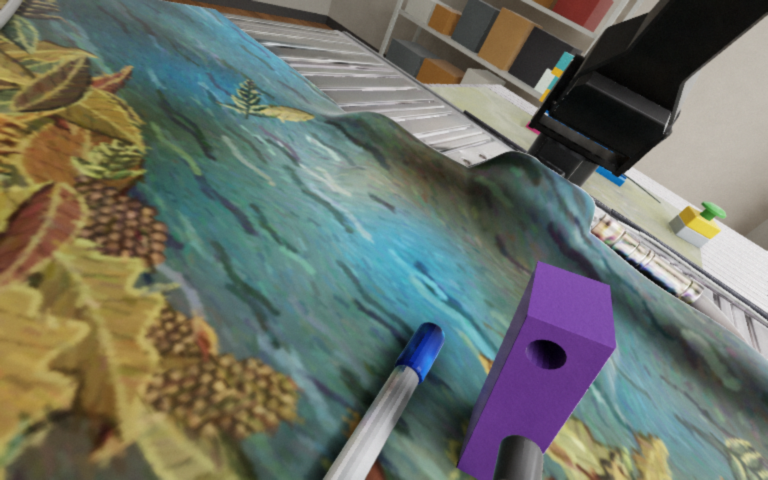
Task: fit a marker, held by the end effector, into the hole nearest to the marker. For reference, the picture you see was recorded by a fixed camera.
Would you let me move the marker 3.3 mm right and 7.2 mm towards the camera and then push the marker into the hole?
Yes. It's already straight, so go ahead.
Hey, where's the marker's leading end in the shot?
(521,446)
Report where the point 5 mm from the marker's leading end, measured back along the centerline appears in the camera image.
(519,461)
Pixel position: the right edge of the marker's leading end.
(543,453)
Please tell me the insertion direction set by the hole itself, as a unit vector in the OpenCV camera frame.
[0.42, -0.44, 0.79]
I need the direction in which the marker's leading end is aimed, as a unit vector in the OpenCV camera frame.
[0.42, -0.42, 0.80]
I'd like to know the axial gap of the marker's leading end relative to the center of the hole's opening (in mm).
32.5
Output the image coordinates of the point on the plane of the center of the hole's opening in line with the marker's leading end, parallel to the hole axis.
(533,367)
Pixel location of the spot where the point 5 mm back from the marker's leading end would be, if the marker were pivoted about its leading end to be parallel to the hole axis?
(519,461)
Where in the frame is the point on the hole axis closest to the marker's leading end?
(536,433)
